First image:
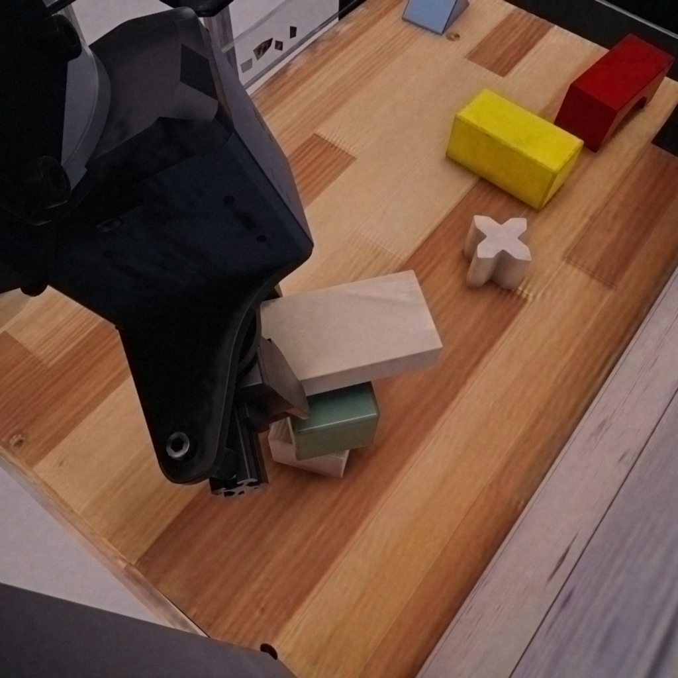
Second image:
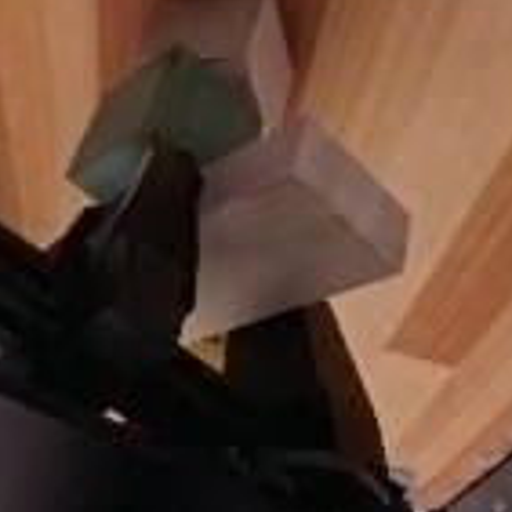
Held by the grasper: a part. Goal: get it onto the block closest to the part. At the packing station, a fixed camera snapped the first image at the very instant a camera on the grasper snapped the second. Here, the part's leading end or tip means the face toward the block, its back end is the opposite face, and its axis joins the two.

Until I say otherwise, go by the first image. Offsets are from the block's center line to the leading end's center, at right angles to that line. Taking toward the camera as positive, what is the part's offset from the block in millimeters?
-6 mm

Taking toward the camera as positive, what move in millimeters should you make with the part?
6 mm

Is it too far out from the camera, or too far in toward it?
Too far out from the camera, 6 mm.

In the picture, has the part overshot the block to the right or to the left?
It has overshot to the left.

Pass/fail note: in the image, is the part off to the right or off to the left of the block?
Off to the left
